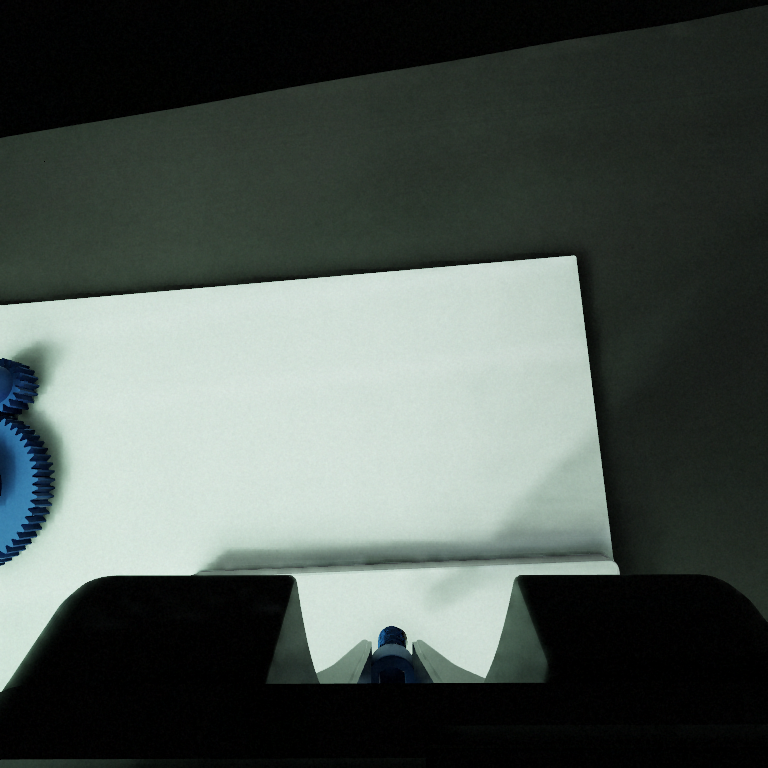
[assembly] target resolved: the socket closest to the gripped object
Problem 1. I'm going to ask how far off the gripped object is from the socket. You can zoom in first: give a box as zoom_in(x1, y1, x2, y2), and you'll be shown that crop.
zoom_in(340, 590, 450, 700)
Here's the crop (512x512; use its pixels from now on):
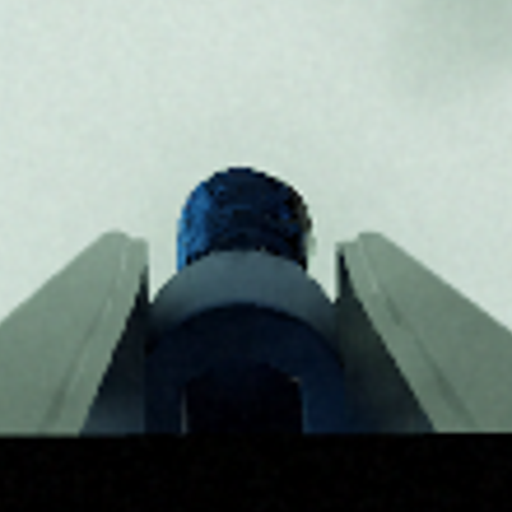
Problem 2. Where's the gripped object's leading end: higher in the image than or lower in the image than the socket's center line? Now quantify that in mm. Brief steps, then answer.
Leading end at (240, 228), socket at (251, 238)
Gap along the axis ≈ 15.6 mm
Pushed straight in, it lands at (258, 168)
Its miss has a component of 70.0 px up in the image
Scale that way ≈ 14.92 px/mm
Offset = 70.0 / 14.92 = 4.7 mm
So: 4.7 mm higher
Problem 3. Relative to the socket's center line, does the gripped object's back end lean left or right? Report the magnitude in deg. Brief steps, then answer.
Leading end at (240, 228)
20 mm back along its center line: (239, 356)
If it were straight, that would be at (212, 322)
The difference has a component of 27.0 px right
At about 17.21 px/mm, that's 27.0 / 17.21 = 1.6 mm
Its back end leans asin(1.6 / 20) = 5° that way, so its leading end points left
So: 5 degrees right
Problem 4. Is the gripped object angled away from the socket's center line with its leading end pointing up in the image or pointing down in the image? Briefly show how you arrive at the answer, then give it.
Leading end at (240, 228)
20 mm back along its center line: (239, 356)
If it were straight, that would be at (212, 322)
The difference has a component of 34.1 px down in the image
At about 18.52 px/mm, that's 34.1 / 18.52 = 1.8 mm
Its back end leans asin(1.8 / 20) = 5° that way, so its leading end points up in the image
So: Up
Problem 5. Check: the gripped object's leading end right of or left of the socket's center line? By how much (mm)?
0.5 mm right
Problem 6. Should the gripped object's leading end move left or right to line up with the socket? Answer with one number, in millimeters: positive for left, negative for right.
0.5
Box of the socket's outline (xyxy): [188, 171, 314, 306]
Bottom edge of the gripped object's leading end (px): (240, 294)
